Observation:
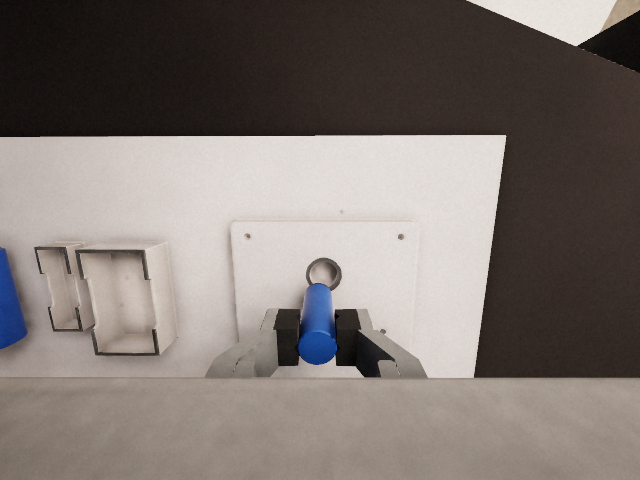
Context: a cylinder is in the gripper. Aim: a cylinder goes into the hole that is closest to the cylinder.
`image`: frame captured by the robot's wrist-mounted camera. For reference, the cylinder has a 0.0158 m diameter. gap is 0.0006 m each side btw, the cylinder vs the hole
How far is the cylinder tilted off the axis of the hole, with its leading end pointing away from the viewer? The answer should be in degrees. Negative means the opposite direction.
-1
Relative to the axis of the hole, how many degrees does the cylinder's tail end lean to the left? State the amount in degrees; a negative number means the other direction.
-1
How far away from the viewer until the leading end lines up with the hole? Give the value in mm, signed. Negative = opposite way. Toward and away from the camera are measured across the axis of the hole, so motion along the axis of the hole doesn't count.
-9.7
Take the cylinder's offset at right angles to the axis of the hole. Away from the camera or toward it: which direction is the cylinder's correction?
Toward the camera.
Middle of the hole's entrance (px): [323, 275]
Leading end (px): [318, 295]
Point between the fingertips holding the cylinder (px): [317, 319]
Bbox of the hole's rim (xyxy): [309, 261, 337, 288]
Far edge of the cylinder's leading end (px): [317, 307]
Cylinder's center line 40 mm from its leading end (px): [317, 335]
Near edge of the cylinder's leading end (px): [318, 282]
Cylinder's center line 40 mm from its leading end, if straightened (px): [316, 333]
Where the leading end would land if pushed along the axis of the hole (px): [318, 290]
